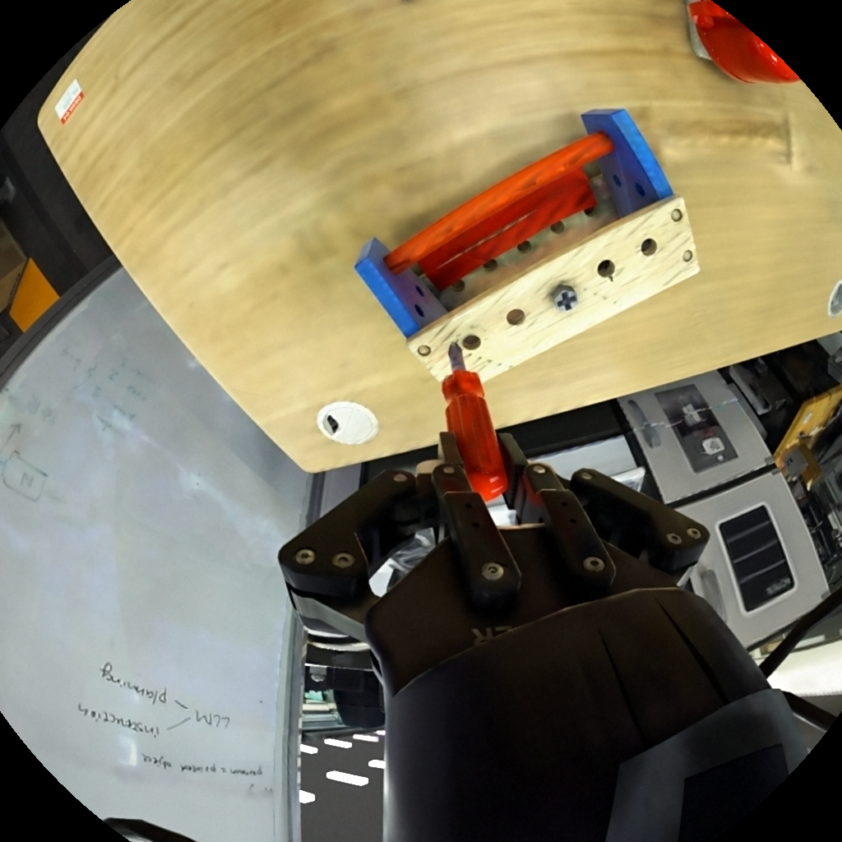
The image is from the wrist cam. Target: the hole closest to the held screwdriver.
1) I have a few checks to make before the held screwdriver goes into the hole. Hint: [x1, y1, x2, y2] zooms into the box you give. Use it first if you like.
[390, 290, 490, 390]
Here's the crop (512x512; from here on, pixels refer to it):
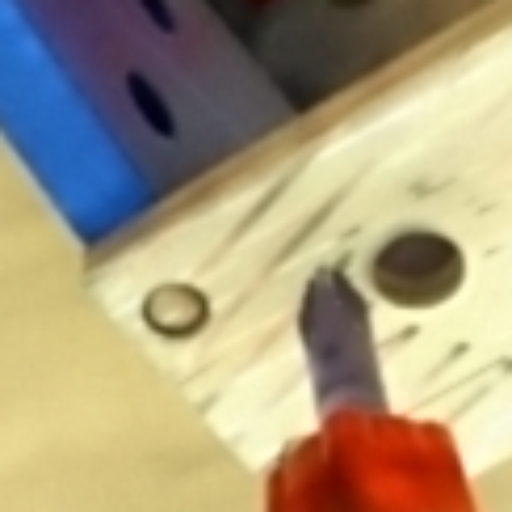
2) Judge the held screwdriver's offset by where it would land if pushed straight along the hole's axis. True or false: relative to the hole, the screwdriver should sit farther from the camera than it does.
True
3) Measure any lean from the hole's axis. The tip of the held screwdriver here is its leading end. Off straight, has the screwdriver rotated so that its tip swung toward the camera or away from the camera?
Away from the camera
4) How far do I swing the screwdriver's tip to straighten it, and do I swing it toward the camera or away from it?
7°, toward the camera
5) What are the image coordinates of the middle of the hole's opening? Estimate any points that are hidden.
x=420, y=271
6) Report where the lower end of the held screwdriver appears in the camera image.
x=325, y=277
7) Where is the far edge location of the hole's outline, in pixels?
x=425, y=310
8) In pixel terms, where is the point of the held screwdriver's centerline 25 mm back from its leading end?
x=343, y=365
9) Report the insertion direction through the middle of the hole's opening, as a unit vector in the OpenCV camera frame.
[0.00, -0.73, 0.68]
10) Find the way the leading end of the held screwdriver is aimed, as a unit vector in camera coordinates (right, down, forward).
[-0.02, -0.64, 0.77]
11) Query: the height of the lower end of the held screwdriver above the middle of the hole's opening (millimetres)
17.3 mm
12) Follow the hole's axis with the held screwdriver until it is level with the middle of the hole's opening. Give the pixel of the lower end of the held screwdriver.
x=316, y=212
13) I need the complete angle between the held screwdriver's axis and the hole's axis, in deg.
7°
